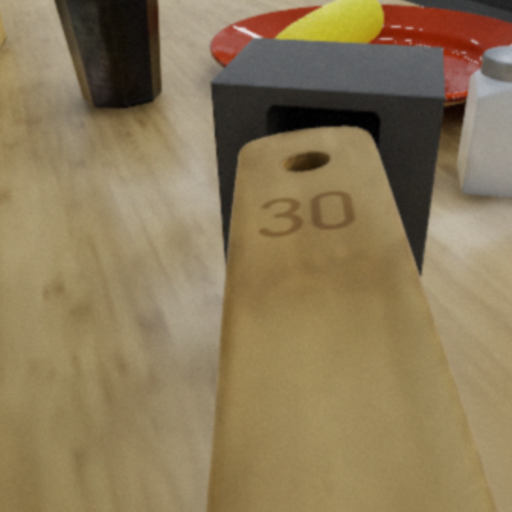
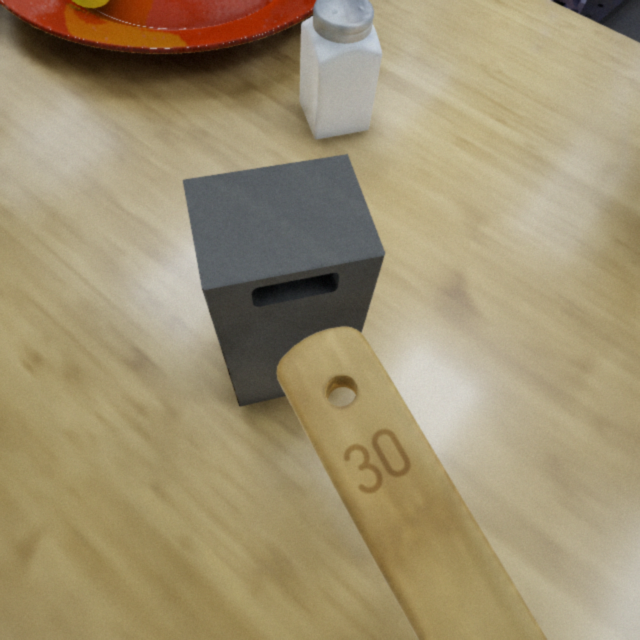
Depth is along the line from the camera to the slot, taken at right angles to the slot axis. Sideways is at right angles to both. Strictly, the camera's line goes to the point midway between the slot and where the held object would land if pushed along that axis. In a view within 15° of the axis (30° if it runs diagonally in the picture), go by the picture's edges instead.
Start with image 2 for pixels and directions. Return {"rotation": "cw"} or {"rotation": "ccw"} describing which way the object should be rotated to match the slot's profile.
{"rotation": "cw"}
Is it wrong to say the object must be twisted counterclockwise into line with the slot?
Yes
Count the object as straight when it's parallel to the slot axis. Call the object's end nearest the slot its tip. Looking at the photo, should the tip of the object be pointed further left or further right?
It should be pointed further right.
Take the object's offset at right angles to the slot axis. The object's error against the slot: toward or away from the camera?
Toward
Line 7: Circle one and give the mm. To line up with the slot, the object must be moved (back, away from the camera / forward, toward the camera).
Back, away from the camera, 4.0 mm
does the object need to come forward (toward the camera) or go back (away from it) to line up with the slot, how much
back, 4.0 mm
